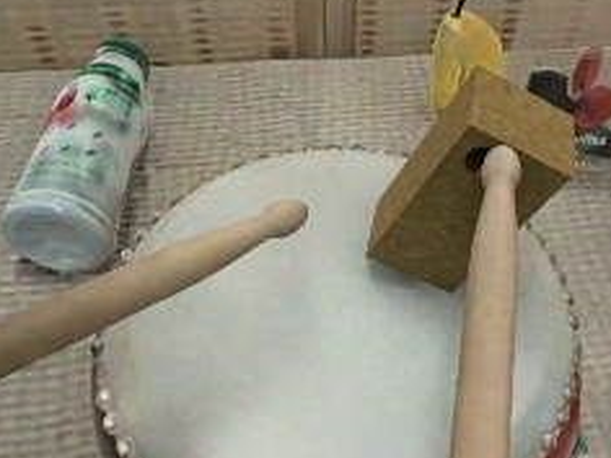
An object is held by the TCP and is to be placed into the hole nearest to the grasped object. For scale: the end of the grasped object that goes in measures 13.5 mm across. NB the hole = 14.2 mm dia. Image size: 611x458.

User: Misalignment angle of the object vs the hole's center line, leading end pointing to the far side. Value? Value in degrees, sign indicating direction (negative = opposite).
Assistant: 0
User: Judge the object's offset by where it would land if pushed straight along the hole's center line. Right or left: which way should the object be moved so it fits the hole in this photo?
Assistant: left
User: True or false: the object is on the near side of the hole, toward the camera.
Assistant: True
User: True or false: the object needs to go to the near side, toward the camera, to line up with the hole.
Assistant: False
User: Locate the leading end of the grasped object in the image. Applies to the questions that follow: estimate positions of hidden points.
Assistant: (502, 150)
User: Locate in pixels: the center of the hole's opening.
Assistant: (484, 161)
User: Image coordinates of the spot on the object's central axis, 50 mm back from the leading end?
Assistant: (494, 259)
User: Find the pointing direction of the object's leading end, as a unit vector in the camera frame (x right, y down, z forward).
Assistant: [0.13, -0.81, 0.57]
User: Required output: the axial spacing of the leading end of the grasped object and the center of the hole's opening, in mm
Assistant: 0.7 mm
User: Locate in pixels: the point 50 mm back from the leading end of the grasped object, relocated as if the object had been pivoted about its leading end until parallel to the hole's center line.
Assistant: (493, 258)
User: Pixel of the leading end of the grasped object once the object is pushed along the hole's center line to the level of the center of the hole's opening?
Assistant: (502, 149)
